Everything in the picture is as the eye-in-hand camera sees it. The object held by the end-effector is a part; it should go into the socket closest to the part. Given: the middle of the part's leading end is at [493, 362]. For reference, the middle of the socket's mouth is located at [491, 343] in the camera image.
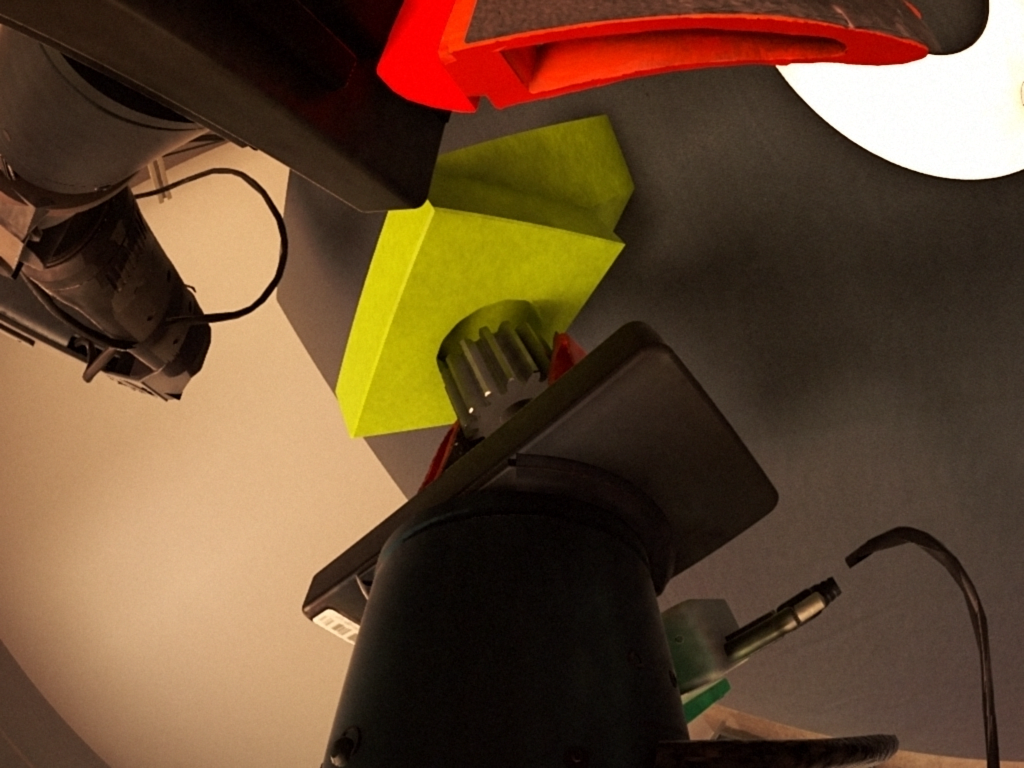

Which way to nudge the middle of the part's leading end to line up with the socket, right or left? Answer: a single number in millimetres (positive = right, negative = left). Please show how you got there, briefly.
Leading end at [493, 362], socket at [491, 343]
Gap along the axis ≈ 8.4 mm
Pushed straight in, it lands at [484, 346]
Its miss has a component of 7.4 px left
Scale that way ≈ 2.53 px/mm
Offset = 7.4 / 2.53 = 2.9 mm
Answer: +2.9
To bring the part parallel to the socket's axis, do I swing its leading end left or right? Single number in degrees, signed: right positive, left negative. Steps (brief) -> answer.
Leading end at [493, 362]
20 mm back along its center line: [514, 401]
If it were straight, that would be at [517, 402]
The difference has a component of 2.1 px left
At about 2.77 px/mm, that's 2.1 / 2.77 = 0.8 mm
Its back end leans asin(0.8 / 20) = 2° that way, so its leading end points right
Answer: -2
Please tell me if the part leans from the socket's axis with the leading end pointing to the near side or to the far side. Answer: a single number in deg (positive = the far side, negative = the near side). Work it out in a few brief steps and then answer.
Leading end at [493, 362]
20 mm back along its center line: [514, 401]
If it were straight, that would be at [517, 402]
The difference has a component of 2.5 px to the near side
At about 1.21 px/mm, that's 2.5 / 1.21 = 2.1 mm
Its back end leans asin(2.1 / 20) = 6° that way, so its leading end points to the far side
Answer: +6
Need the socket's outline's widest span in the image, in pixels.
116
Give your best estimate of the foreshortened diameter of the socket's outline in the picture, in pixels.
66
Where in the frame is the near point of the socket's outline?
[472, 311]
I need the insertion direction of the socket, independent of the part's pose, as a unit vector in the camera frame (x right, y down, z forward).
[-0.45, -0.76, 0.47]
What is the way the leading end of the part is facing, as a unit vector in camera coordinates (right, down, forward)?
[-0.39, -0.73, 0.56]
